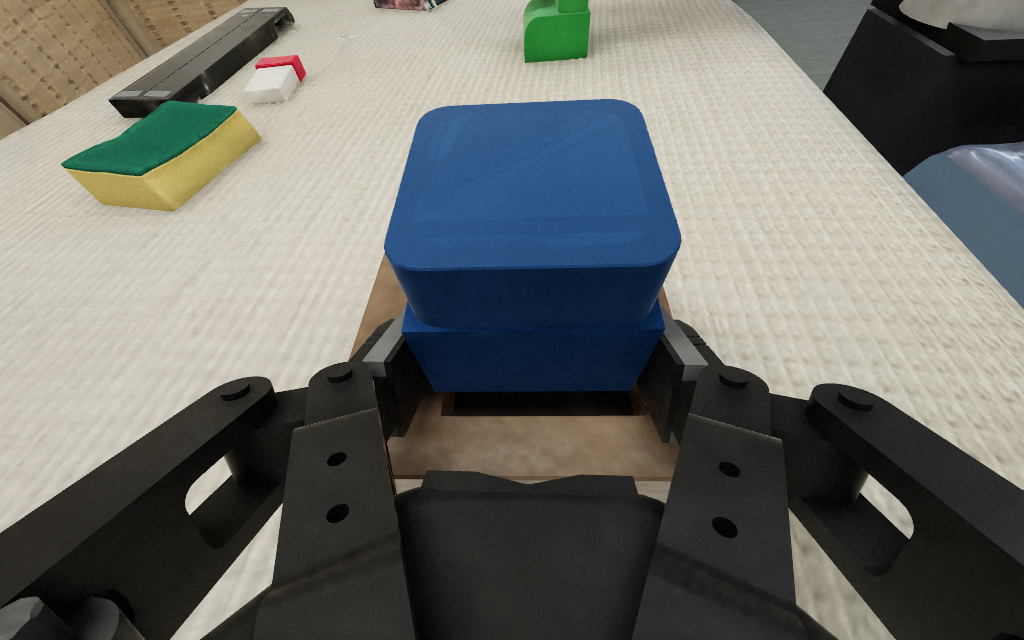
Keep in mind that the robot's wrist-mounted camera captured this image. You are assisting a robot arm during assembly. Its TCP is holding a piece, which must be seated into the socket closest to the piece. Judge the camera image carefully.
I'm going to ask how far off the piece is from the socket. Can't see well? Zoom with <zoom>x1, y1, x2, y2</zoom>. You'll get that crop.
<zoom>320, 90, 750, 520</zoom>
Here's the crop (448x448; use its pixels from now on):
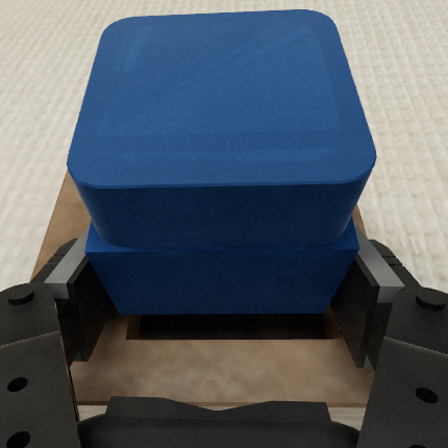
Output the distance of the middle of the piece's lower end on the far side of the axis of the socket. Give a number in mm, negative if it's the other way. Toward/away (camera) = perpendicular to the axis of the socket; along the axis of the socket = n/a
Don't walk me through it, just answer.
7
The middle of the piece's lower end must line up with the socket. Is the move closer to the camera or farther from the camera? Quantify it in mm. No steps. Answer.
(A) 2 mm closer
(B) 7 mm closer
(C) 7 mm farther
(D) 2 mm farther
B
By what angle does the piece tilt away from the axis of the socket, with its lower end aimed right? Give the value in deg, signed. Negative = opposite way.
-1
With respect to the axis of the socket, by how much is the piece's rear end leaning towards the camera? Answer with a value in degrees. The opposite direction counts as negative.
4
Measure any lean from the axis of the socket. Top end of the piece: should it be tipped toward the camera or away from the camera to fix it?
away
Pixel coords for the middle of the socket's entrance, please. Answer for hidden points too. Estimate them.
[229, 252]
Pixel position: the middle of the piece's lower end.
[219, 229]
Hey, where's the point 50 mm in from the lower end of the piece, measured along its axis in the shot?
[218, 113]
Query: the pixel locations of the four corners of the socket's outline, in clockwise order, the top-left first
[147, 188], [309, 184], [341, 339], [125, 340]
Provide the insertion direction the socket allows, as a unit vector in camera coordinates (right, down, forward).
[0.06, 0.61, 0.79]
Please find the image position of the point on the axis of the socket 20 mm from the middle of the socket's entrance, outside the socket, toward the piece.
[229, 214]
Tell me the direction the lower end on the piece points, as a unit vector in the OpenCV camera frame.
[0.05, 0.54, 0.84]
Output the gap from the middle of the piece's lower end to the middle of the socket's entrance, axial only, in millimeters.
4 mm
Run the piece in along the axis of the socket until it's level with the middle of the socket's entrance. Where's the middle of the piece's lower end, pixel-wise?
[220, 235]
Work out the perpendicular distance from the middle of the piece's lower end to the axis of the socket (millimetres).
8 mm
